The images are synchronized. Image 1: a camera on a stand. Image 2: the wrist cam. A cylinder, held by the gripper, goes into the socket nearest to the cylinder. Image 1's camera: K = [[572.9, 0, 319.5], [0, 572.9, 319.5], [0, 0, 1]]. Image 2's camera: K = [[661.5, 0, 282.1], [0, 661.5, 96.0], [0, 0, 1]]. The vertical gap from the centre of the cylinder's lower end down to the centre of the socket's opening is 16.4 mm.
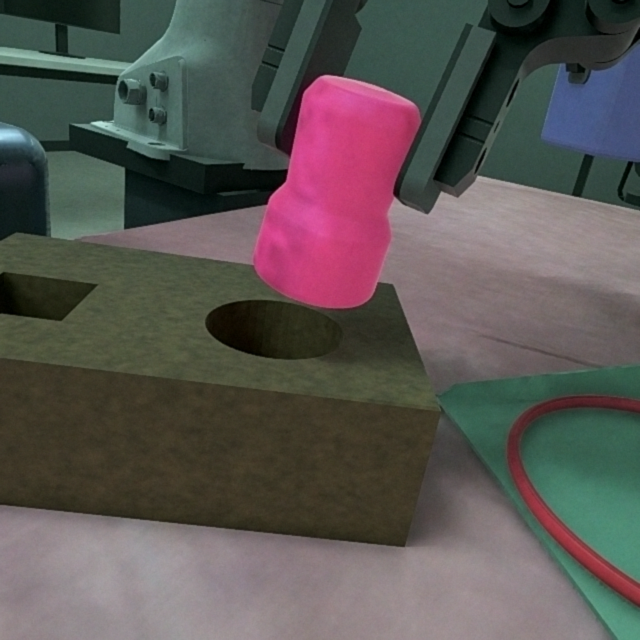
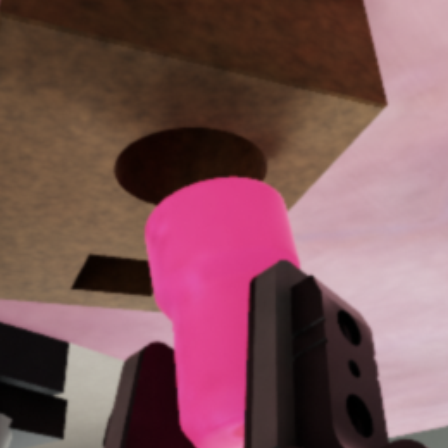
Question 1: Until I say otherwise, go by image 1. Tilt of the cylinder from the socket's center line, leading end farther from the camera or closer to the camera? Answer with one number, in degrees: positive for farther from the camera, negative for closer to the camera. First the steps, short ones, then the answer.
If it were straight, the cylinder would be seen about 71° from end-on
It's seen about 65° from end-on
Its tail end leans 71 - 65 = 6° closer to the camera, so its leading end points farther from the camera
=> 6

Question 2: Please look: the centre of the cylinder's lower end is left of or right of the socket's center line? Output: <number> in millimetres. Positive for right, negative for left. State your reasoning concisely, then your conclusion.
Leading end at (312, 278), socket at (275, 326)
Gap along the axis ≈ 16.4 mm
Pushed straight in, it lands at (303, 334)
Its miss has a component of 29.1 px right
Scale that way ≈ 3.6 px/mm
Offset = 29.1 / 3.6 = 8.1 mm
=> 8.1

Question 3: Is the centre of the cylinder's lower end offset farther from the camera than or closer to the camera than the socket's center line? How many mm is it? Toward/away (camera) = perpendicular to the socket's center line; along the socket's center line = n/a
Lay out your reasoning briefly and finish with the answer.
Image 1: leading end at (312, 278), socket at (275, 326)
Image 2: leading end at (215, 215), socket at (192, 171)
Let g be the gap along the axis, d the offset away from image 1's camera, and s the offset to the right in image 1
s ≈ 8.1 mm
In image 1 it looks 13.8 mm out along the axis: 0.91 g + 0.41 d - 0.01 s = 13.8
In image 2 it looks 5.3 mm across the axis (right is positive): -0.93 d + 0.36 s = 5.3
Solving: g = 16.4 mm, d = -2.6 mm
=> closer, 2.6 mm

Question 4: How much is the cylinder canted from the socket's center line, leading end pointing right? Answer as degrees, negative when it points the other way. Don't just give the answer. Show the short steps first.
Leading end at (312, 278)
30 mm back along its center line: (345, 170)
If it were straight, that would be at (329, 163)
The difference has a component of 16.1 px right
At about 4.12 px/mm, that's 16.1 / 4.12 = 3.9 mm
Its tail end leans asin(3.9 / 30) = 7° that way, so its leading end points left
=> -7
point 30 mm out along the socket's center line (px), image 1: (289, 221)
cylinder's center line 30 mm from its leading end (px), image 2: (240, 338)
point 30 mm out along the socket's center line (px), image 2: (192, 283)
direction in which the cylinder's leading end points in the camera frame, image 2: [-0.24, -0.72, 0.65]
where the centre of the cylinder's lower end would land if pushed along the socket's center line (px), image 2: (213, 157)
